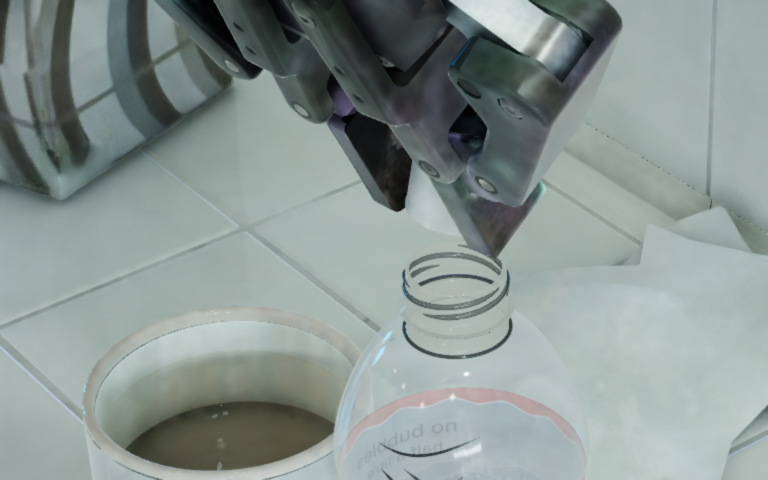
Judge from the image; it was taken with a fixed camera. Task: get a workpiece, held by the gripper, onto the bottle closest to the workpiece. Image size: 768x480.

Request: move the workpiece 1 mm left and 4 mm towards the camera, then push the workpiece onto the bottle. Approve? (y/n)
No. Swing the workpiece's top 9 degrees left and 5 degrees towards the camera, pivoting on its bottom. Then make that move, and push it straight on.
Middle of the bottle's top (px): [455, 266]
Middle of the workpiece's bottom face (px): [459, 211]
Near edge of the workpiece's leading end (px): [461, 237]
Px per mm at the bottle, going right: 4.3
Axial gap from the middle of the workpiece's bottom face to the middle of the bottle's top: 13 mm
